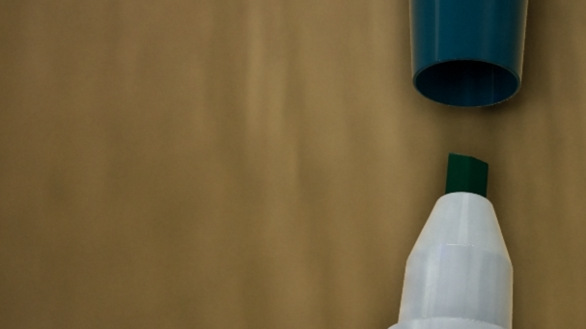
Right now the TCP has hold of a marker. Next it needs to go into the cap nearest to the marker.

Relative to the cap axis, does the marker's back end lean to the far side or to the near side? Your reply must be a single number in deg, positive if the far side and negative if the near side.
-6

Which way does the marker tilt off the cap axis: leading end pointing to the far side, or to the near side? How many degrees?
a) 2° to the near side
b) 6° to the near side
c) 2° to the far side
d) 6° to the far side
d

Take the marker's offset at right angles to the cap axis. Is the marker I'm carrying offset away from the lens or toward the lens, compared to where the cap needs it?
It's offset toward the lens.

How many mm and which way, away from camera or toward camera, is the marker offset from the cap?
5.0 mm toward the camera.

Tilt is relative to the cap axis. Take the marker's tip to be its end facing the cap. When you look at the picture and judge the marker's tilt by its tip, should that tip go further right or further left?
The tip should go further left.

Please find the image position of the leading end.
[464, 151]

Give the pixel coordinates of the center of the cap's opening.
[466, 84]

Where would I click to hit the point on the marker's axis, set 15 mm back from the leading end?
[455, 265]

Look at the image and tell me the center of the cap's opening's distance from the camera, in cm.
14.8 cm

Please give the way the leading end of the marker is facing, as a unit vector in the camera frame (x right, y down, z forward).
[0.07, -0.88, 0.47]

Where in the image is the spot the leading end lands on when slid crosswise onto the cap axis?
[464, 167]

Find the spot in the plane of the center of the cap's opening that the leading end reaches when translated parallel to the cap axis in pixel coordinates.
[466, 65]
